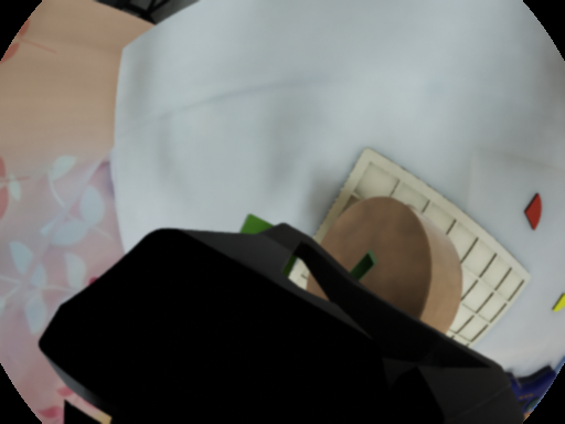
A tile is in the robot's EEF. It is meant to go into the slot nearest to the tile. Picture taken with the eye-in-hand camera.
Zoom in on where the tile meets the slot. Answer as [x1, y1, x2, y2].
[260, 210, 410, 360]
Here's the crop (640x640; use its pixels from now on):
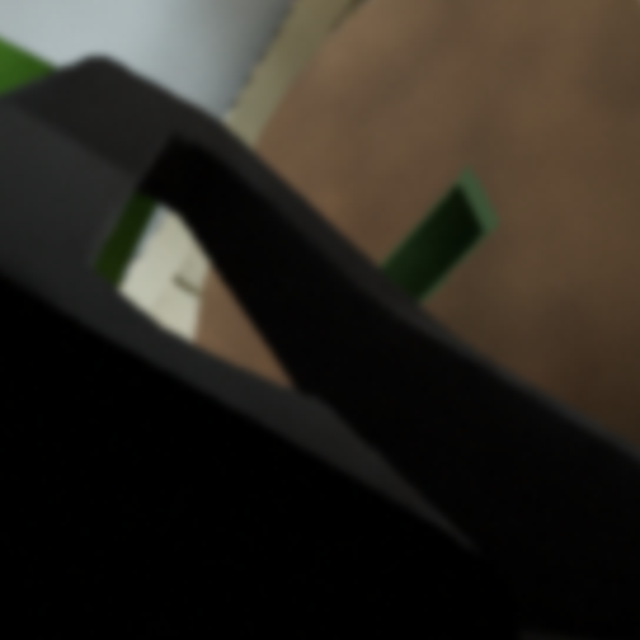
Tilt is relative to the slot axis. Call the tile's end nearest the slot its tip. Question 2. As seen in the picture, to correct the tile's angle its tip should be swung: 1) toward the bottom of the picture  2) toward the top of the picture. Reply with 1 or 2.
2
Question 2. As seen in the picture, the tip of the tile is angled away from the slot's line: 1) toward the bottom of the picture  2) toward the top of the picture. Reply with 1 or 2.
1
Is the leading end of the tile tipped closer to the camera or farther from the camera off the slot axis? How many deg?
farther, 1°
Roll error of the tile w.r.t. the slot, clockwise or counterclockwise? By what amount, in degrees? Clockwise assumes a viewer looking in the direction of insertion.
counterclockwise, 31°
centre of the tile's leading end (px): (126, 250)
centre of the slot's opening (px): (388, 294)
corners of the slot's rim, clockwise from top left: (458, 182), (485, 232), (321, 395), (306, 345)
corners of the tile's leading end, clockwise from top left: (178, 129), (194, 136), (73, 371), (62, 355)
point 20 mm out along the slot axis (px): (241, 255)
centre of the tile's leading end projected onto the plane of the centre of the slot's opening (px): (379, 316)
